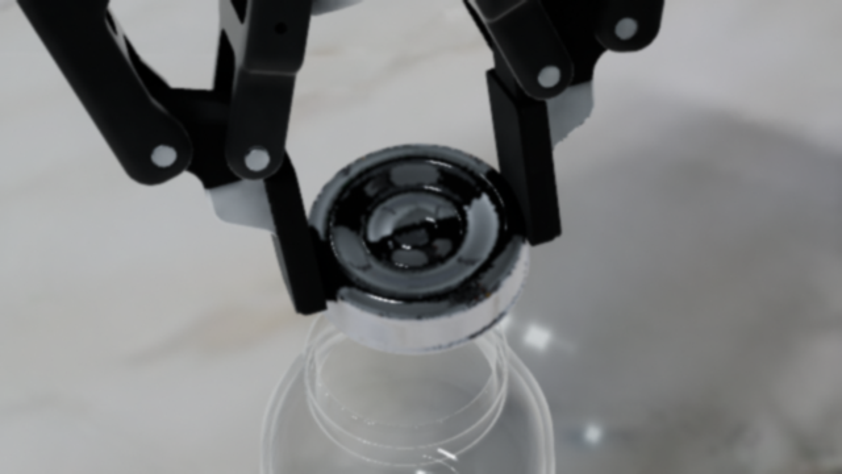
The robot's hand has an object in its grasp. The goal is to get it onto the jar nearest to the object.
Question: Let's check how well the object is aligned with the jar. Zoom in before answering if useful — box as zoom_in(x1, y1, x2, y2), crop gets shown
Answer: zoom_in(220, 14, 680, 474)
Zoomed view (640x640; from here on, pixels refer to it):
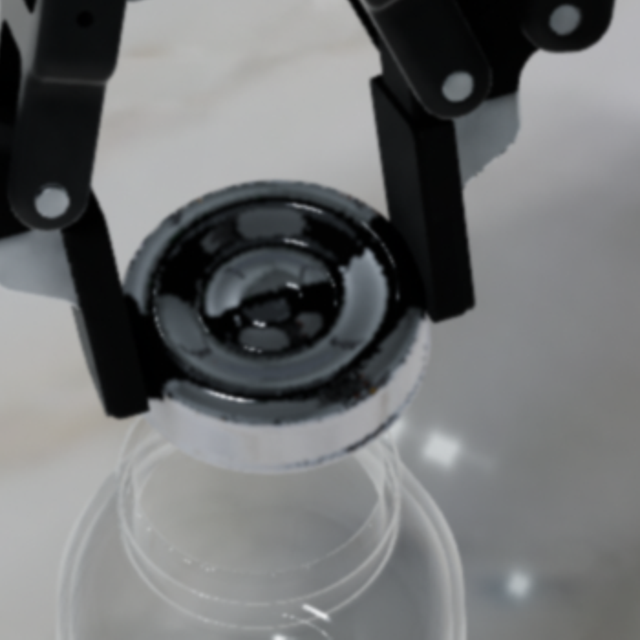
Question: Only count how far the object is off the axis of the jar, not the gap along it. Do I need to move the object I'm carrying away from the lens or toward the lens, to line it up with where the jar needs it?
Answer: I need to move it toward the lens.
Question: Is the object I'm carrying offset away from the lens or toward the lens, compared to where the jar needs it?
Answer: It's offset away from the lens.
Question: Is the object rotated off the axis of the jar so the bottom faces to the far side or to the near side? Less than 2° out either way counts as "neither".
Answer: far side
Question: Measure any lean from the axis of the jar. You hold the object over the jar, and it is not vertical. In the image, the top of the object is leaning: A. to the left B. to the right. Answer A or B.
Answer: A
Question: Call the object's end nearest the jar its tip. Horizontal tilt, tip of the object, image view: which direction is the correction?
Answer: Left
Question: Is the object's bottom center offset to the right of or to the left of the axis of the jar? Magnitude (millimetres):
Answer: right, 3.1 mm
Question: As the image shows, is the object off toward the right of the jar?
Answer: Yes
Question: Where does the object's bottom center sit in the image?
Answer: (275, 343)
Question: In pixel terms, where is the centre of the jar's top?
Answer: (258, 462)
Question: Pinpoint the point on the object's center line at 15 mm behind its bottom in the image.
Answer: (270, 290)
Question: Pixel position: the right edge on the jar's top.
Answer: (399, 461)
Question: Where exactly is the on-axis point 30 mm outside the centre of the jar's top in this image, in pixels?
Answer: (256, 350)
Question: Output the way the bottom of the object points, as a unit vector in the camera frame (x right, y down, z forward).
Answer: [0.06, 0.60, 0.80]
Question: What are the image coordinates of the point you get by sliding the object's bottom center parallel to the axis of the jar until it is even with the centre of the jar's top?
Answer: (275, 383)
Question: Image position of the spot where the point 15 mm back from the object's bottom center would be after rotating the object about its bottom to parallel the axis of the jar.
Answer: (275, 285)
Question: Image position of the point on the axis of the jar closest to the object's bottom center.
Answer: (257, 423)
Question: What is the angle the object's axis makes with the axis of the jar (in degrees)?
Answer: 5°
